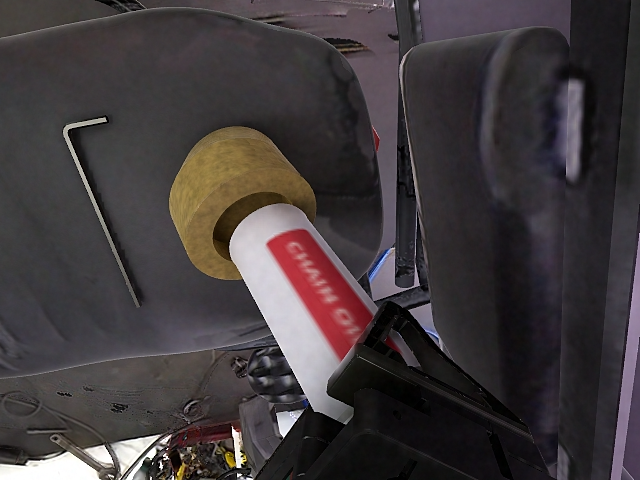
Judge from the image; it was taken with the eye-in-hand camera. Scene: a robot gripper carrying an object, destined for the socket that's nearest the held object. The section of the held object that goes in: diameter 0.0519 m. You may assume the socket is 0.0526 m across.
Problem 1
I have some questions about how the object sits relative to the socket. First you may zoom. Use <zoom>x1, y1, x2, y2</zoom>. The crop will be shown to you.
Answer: <zoom>160, 100, 440, 380</zoom>
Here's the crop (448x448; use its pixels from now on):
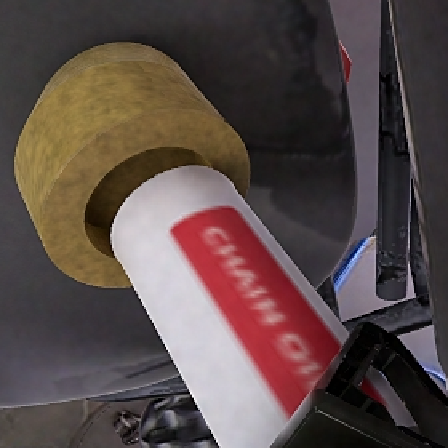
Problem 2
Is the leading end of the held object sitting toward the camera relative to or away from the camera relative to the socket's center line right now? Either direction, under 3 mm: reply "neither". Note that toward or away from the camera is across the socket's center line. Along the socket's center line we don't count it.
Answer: Away
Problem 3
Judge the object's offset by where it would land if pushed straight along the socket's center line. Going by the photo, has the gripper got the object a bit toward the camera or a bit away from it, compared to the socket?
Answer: A bit away from the camera, 9 mm.
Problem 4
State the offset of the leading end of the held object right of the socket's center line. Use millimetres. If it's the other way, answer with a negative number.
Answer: 4
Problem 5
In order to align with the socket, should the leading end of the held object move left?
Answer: Yes
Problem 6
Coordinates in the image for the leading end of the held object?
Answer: (175,220)
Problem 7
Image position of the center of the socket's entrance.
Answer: (153,206)
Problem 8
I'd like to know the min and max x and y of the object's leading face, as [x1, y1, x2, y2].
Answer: [109, 164, 235, 271]
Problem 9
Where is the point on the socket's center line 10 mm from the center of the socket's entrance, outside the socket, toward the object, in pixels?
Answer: (164,223)
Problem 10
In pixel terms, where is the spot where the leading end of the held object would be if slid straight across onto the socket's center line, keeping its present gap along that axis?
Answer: (157,212)
